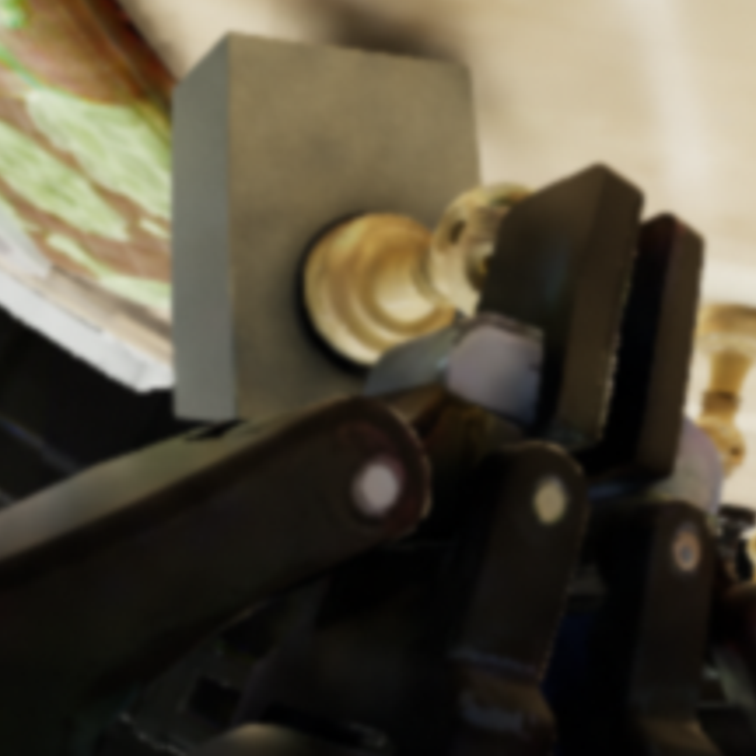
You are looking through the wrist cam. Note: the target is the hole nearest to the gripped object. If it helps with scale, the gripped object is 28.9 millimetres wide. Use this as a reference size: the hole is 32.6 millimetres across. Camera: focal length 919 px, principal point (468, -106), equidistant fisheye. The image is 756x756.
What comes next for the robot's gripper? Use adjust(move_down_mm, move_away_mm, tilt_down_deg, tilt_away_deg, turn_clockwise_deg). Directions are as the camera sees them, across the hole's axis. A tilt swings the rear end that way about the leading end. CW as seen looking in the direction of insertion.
adjust(1.8, 1.7, 1, -1, 0)
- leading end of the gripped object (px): (373, 291)
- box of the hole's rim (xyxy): [299, 218, 449, 381]
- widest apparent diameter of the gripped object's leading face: 149 px
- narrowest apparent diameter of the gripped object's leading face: 131 px
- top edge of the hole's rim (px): (357, 219)
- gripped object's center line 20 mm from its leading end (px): (428, 276)
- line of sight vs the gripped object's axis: 29°
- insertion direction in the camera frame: [-0.54, 0.46, 0.70]
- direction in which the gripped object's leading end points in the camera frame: [-0.56, 0.47, 0.68]
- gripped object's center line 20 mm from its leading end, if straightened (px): (426, 277)
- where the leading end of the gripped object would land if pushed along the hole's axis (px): (367, 292)
